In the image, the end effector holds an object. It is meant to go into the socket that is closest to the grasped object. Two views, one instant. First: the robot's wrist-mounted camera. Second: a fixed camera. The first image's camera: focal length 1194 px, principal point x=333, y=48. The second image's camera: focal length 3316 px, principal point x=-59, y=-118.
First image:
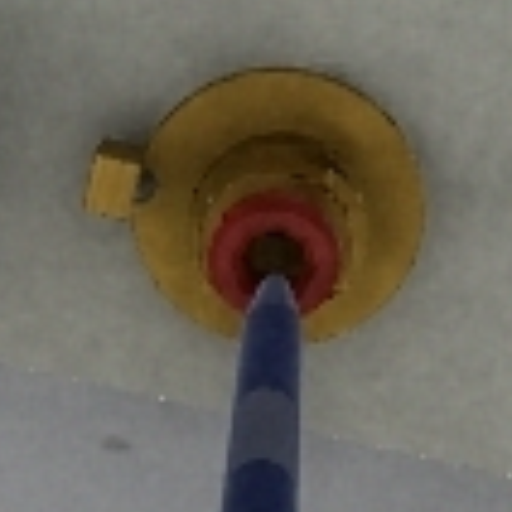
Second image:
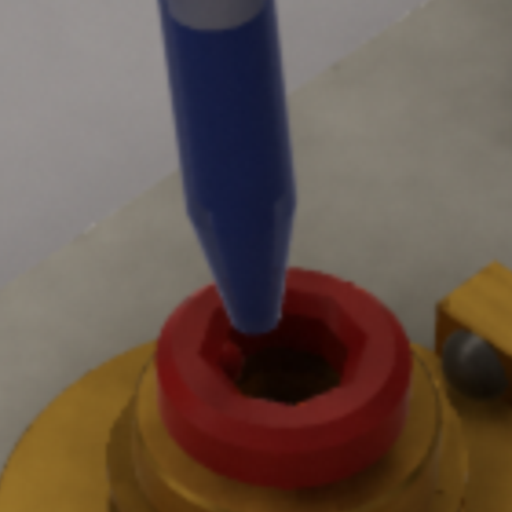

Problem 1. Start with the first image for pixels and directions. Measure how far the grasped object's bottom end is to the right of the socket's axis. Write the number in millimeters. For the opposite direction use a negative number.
0.5
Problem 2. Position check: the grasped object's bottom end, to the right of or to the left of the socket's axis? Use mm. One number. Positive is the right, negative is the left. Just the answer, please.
0.5
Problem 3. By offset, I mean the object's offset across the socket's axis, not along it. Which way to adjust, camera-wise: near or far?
Near.
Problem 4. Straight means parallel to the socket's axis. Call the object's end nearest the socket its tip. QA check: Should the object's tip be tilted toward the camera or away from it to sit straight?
The tip should be tilted 6.0° away from the camera.
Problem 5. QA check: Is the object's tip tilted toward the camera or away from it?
The tip is tilted 6.0° toward the camera.
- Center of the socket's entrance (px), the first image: x=273, y=265
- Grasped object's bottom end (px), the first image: x=275, y=284
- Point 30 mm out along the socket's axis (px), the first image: x=263, y=374
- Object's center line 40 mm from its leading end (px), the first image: x=261, y=486
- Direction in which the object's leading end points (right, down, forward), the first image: [-0.01, -0.33, 0.95]
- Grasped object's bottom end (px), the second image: x=255, y=320
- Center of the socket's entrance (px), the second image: x=283, y=345
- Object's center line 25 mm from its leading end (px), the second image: x=220, y=36
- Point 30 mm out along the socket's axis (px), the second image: x=284, y=16
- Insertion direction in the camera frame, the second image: [0.06, 0.79, 0.61]
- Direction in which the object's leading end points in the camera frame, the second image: [0.14, 0.82, 0.55]
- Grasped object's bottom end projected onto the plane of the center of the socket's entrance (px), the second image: x=255, y=336
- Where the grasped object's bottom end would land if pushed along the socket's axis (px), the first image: x=276, y=279
